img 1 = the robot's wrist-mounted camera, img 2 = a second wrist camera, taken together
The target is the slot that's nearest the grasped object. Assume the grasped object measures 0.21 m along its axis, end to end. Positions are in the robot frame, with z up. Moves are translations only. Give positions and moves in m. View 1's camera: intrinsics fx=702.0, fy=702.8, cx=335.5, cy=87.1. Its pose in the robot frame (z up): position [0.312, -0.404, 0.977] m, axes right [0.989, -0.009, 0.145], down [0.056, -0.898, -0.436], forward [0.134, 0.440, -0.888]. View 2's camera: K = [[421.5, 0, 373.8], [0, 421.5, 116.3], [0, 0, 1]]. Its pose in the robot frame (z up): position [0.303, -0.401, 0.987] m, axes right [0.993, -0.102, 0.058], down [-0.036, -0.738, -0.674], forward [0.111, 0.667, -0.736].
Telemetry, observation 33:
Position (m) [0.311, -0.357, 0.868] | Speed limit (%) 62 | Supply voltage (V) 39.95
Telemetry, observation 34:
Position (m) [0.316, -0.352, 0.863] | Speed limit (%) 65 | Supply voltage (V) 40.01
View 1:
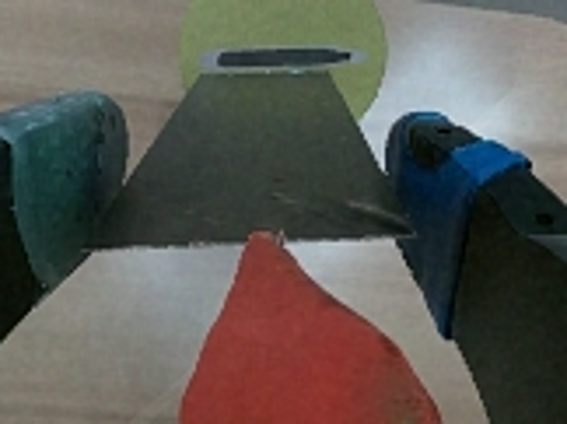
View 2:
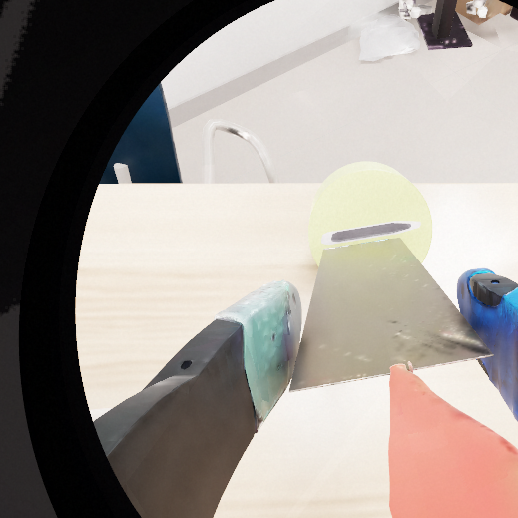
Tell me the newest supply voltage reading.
40.01 V
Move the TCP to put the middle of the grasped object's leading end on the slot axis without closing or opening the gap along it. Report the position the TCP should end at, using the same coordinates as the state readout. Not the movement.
[0.324, -0.351, 0.864]
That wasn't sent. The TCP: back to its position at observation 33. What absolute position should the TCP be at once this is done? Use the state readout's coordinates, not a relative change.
[0.311, -0.357, 0.868]
